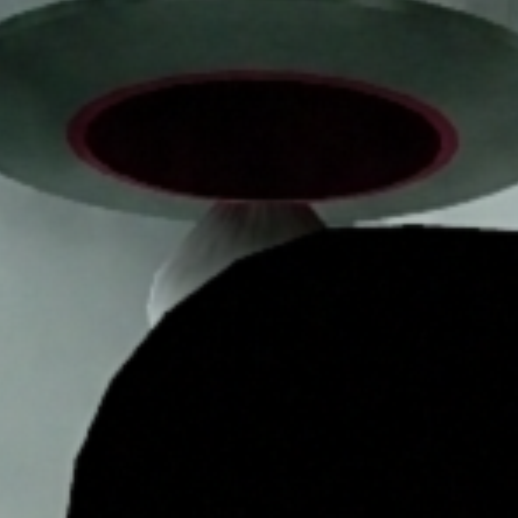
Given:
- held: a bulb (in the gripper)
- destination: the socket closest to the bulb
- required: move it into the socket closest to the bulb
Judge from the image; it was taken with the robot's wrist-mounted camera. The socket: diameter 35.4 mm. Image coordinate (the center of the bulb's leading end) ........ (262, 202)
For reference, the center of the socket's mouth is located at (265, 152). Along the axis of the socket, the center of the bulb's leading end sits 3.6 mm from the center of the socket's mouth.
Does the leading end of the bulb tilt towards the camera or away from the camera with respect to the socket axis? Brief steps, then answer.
If it were straight, the bulb would be seen about 76° from end-on
It's seen about 91° from end-on
Its tail end leans 91 - 76 = 15° away from the camera, so its leading end points towards the camera
Answer: Towards
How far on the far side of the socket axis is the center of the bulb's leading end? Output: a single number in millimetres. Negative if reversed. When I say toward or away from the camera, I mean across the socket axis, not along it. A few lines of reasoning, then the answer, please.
Leading end at (262, 202), socket at (265, 152)
Gap along the axis ≈ 3.6 mm
Pushed straight in, it lands at (261, 164)
Its miss has a component of 11.8 px away from the camera
Scale that way ≈ 3.1 px/mm
Offset = 11.8 / 3.1 = 3.8 mm
Answer: 3.8
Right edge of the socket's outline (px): (438, 155)
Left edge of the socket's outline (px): (88, 149)
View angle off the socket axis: 74°
